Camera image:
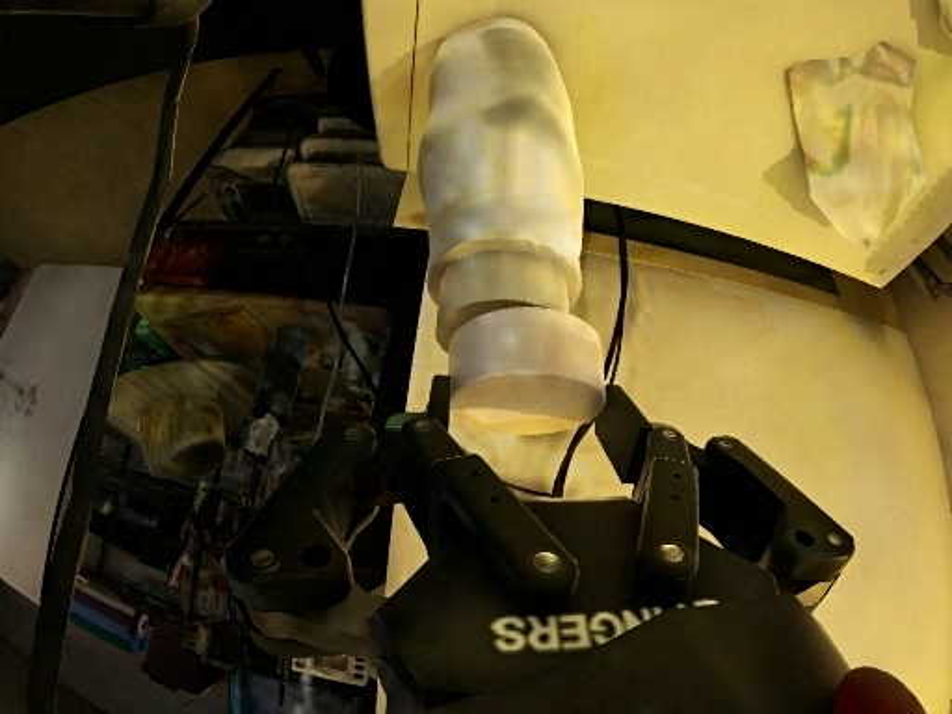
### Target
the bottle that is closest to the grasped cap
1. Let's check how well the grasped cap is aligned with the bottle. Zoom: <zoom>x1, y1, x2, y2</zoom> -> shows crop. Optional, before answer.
<zoom>370, 150, 680, 460</zoom>
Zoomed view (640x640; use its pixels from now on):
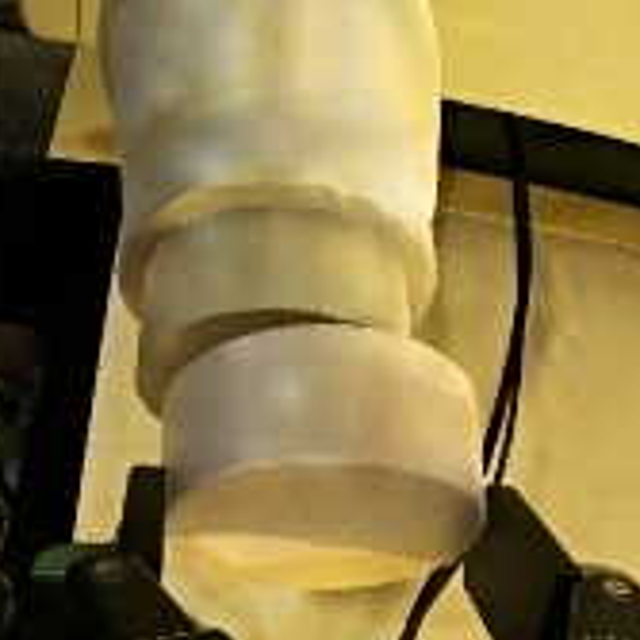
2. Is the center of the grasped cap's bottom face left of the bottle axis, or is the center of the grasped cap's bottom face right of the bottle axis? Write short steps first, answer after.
Leading end at (319, 412), bottle at (275, 391)
Gap along the axis ≈ 3.3 mm
Pushed straight on, it lands at (319, 397)
Its miss has a component of 44.7 px right
Scale that way ≈ 5.04 px/mm
Offset = 44.7 / 5.04 = 8.9 mm
Final answer: right
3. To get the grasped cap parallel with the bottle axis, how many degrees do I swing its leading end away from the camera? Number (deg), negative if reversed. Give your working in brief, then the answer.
If it were straight, the grasped cap would be seen about 61° from end-on
It's seen about 60° from end-on
Its back end leans 61 - 60 = 1° toward the camera, so its leading end points away from the camera
Final answer: -1
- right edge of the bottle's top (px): (415, 392)
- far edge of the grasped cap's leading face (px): (316, 480)
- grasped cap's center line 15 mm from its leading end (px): (321, 480)
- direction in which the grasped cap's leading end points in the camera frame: [0.03, -0.87, 0.49]
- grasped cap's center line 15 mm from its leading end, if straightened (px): (320, 481)
